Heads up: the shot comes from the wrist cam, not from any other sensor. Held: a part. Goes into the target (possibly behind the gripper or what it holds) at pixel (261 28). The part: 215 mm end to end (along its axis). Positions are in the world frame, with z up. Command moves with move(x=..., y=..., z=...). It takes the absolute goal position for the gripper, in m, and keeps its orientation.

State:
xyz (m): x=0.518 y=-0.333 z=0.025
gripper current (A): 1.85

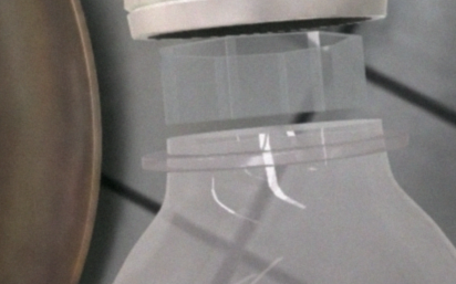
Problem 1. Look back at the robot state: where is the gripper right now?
x=0.518 y=-0.333 z=0.025
